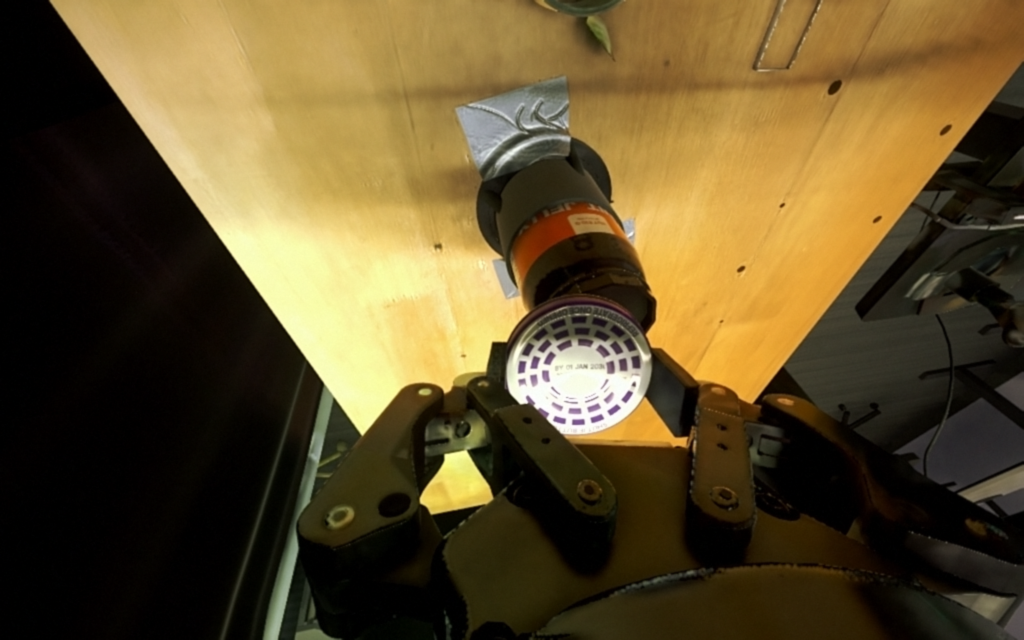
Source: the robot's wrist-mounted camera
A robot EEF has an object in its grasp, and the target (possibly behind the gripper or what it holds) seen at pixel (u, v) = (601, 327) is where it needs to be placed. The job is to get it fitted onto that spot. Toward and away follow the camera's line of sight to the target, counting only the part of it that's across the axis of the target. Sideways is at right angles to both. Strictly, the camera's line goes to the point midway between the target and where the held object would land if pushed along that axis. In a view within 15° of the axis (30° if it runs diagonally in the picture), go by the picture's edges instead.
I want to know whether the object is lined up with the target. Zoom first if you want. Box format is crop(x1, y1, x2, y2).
crop(380, 170, 750, 540)
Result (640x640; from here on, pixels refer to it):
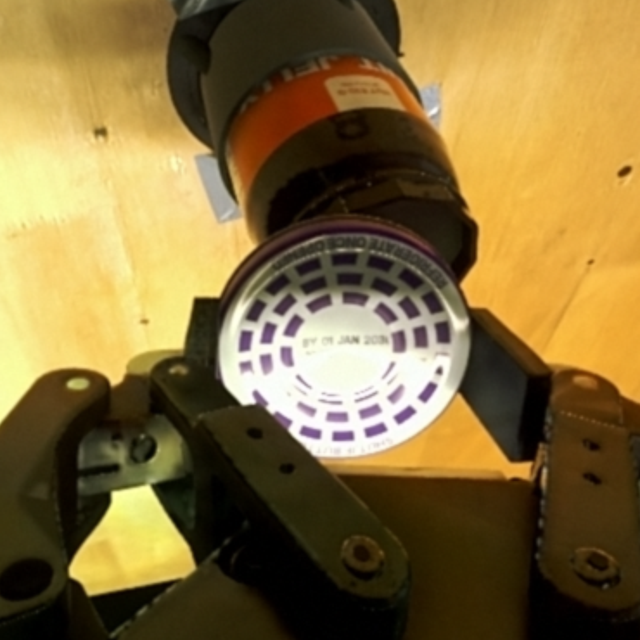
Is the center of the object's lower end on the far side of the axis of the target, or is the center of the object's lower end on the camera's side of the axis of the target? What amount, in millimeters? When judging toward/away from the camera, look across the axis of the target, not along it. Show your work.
Leading end at (337, 335), target at (383, 273)
Gap along the axis ≈ 23.9 mm
Pushed straight on, it lands at (313, 271)
Its miss has a component of 27.8 px towards the camera
Scale that way ≈ 2.19 px/mm
Offset = 27.8 / 2.19 = 12.7 mm
Final answer: 12.7 mm to the camera's side
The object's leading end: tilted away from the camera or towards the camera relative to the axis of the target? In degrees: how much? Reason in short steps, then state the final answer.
If it were straight, the object would be seen about 55° from end-on
It's seen about 28° from end-on
Its tail end leans 55 - 28 = 27° towards the camera, so its leading end points away from the camera
Final answer: 27° away
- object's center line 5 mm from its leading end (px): (341, 344)
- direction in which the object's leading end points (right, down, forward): [0.00, -0.34, 0.94]
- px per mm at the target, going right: 3.4
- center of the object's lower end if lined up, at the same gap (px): (413, 335)
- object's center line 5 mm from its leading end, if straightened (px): (343, 351)
